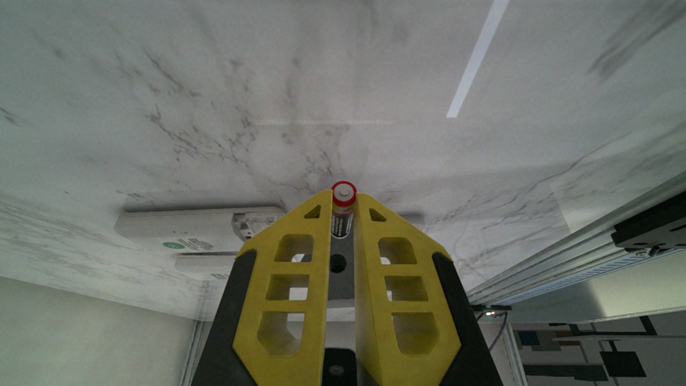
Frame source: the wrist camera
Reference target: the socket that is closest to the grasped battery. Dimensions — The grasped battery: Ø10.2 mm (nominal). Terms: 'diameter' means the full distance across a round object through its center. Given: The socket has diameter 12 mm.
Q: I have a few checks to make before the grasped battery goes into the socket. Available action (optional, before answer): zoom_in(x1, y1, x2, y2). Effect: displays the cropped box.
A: zoom_in(280, 190, 390, 300)
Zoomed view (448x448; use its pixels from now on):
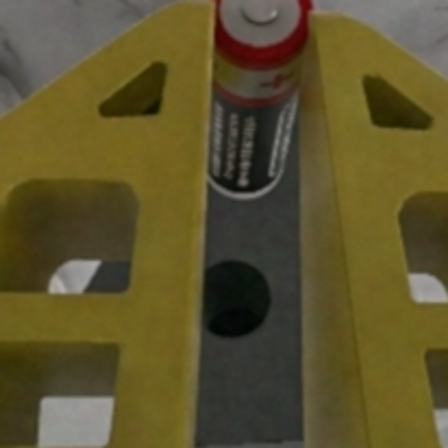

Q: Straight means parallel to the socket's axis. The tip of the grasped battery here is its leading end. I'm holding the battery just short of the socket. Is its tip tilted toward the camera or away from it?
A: Away from the camera.

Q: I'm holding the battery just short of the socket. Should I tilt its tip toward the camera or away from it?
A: Toward the camera.

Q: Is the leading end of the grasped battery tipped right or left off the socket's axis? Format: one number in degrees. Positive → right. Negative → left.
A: -3

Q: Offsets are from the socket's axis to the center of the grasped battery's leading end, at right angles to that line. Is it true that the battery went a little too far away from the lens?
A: Yes

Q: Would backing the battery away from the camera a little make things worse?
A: Yes
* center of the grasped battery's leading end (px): [242, 162]
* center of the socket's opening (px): [231, 298]
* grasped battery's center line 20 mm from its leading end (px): [249, 103]
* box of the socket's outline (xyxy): [192, 259, 271, 338]
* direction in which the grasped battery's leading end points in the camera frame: [-0.05, 0.44, 0.90]
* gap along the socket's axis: 36.7 mm
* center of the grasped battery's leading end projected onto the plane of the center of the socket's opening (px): [248, 255]
